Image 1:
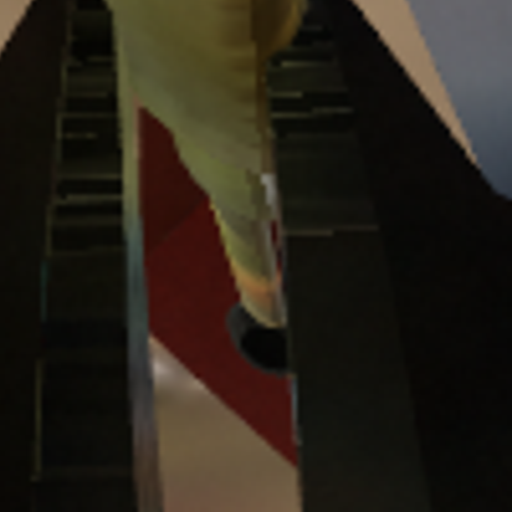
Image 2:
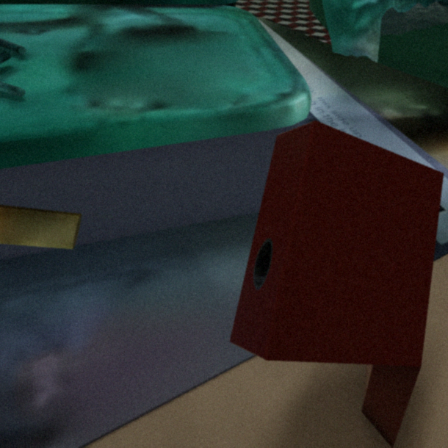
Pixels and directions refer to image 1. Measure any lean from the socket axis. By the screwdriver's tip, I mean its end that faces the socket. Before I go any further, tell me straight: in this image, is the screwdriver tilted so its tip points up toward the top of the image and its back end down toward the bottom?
No
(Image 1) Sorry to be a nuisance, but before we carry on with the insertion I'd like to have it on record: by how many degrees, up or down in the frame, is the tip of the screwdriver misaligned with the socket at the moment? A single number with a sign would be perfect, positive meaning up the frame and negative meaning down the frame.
-6°
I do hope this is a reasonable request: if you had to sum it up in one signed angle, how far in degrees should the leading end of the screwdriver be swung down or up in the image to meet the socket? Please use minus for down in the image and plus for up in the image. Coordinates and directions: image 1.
+6°
